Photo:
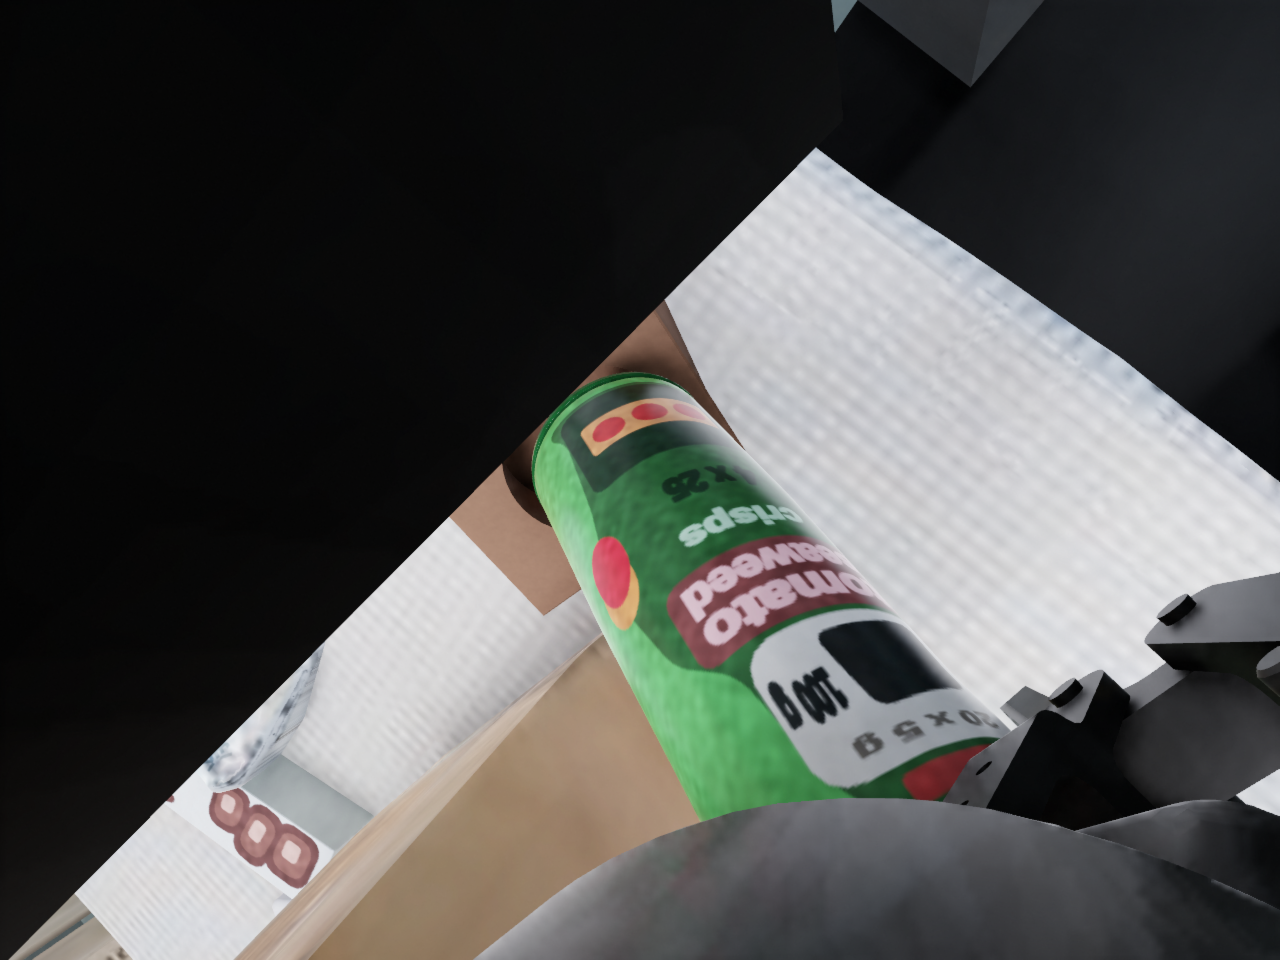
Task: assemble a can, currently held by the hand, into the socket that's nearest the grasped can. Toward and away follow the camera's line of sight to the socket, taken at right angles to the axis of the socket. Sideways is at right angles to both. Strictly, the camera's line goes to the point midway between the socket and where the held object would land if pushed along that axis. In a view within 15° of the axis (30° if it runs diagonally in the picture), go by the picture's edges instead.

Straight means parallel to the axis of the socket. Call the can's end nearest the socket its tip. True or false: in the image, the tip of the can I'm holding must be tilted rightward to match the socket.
True

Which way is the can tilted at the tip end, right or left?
Left

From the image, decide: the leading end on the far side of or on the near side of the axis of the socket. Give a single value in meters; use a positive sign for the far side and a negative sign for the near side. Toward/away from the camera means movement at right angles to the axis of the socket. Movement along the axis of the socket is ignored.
-0.001

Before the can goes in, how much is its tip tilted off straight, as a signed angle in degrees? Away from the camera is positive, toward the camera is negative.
-9°

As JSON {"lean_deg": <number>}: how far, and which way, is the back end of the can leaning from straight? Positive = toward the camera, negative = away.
{"lean_deg": -9}
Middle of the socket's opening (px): (593, 453)
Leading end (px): (620, 455)
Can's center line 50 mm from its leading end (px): (671, 529)
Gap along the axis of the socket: 0.013 m
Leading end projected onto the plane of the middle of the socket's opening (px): (612, 441)
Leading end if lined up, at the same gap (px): (600, 466)
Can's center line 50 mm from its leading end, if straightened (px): (655, 516)
